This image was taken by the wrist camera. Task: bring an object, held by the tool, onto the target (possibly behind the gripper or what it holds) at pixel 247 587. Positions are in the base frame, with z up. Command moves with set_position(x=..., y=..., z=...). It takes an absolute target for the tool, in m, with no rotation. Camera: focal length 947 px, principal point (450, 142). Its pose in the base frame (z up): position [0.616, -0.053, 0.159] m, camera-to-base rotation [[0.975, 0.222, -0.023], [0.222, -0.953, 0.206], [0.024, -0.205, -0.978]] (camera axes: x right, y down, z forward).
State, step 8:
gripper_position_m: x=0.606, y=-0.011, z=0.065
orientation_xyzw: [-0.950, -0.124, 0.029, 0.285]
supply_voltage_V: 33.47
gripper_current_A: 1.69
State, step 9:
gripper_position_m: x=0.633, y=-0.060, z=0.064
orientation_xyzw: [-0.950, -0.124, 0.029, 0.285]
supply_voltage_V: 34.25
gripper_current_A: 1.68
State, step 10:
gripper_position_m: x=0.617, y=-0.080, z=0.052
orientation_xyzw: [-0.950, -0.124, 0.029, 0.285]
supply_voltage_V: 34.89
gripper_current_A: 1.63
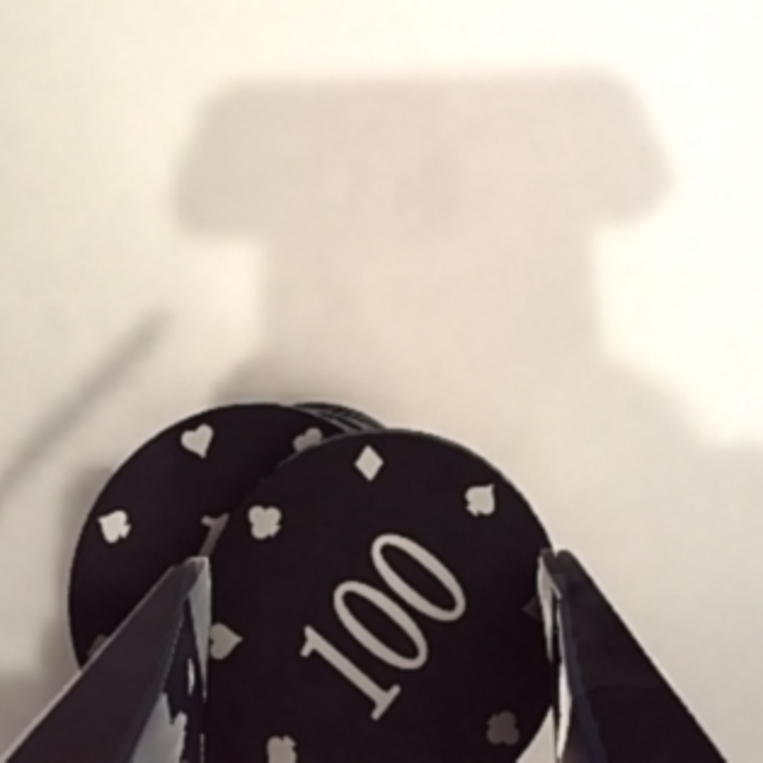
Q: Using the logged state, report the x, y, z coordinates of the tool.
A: x=0.617, y=-0.080, z=0.052
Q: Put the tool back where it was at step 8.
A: set_position(x=0.606, y=-0.011, z=0.065)
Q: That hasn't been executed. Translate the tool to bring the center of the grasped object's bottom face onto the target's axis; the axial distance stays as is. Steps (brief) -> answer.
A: Now at x=0.617, y=-0.080, z=0.052
Move by x=-0.015, y=-0.001, z=0.000
x: 0.617 - 0.015 = 0.602
y: -0.080 - 0.001 = -0.081
z: 0.052 + 0.000 = 0.052
Final answer: set_position(x=0.602, y=-0.081, z=0.052)
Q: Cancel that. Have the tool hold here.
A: set_position(x=0.617, y=-0.080, z=0.052)
